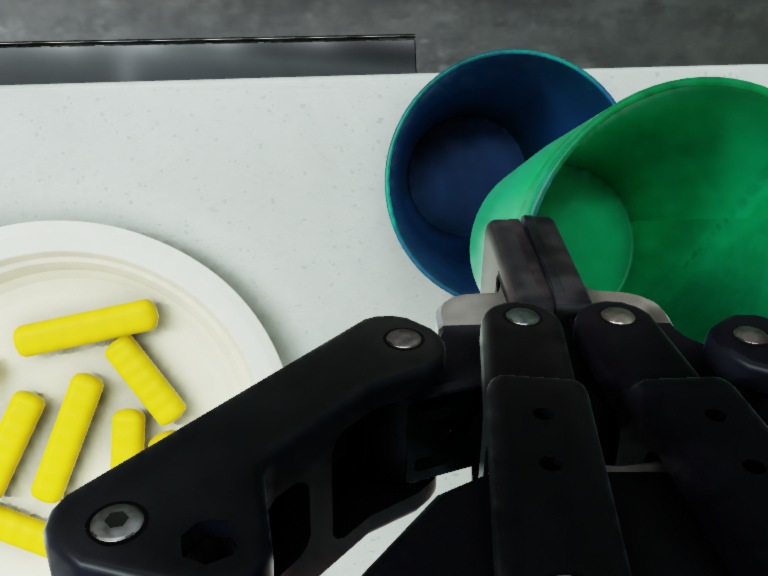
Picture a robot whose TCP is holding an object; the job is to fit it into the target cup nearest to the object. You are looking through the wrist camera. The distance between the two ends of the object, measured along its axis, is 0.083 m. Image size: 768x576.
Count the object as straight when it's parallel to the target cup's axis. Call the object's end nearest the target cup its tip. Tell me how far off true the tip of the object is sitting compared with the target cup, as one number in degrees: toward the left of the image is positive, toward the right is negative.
5°
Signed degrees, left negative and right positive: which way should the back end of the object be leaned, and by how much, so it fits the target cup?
-5°
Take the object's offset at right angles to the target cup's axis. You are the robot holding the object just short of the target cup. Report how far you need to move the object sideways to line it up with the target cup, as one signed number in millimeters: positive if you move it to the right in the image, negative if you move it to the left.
-9 mm
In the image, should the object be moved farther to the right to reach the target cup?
No
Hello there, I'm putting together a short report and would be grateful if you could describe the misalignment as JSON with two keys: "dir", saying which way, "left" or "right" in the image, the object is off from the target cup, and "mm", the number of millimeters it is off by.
{"dir": "right", "mm": 9}
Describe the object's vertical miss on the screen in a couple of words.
Too far down
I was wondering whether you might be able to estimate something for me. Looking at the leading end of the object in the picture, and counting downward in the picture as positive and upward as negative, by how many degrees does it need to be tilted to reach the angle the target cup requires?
-2°
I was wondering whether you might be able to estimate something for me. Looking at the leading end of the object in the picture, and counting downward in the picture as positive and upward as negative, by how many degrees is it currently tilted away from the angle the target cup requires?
+2°
